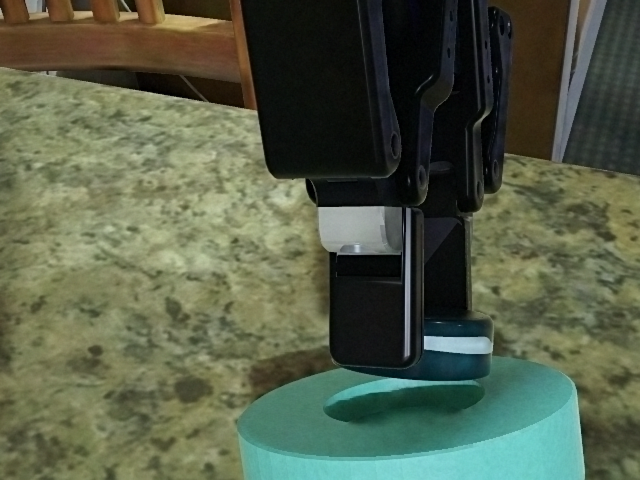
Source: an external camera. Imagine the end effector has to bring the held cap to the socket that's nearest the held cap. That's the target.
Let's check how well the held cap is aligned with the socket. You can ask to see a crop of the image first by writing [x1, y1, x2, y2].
[250, 180, 550, 480]
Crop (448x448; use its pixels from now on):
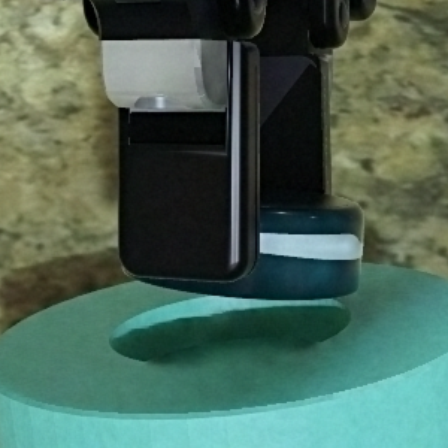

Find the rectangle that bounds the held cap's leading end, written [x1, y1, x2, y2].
[122, 259, 359, 301]

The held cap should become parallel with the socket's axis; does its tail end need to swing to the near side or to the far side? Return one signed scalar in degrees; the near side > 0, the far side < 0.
5

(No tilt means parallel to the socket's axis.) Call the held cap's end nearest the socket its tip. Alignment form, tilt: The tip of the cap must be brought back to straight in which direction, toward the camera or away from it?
The tip must be brought back 5° away from the camera.

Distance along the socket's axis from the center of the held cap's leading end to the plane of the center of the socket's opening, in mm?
8.3 mm

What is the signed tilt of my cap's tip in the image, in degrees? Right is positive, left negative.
-11°

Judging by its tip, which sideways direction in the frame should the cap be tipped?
Right

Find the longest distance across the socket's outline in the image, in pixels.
243 px

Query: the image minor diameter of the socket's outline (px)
69 px

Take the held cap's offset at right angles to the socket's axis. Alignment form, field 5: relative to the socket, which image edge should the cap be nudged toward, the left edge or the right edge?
Left edge

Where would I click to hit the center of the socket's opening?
(229, 325)

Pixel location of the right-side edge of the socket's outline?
(350, 312)

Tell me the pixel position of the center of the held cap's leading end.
(239, 278)

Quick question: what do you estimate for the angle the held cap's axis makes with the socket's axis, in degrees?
12°
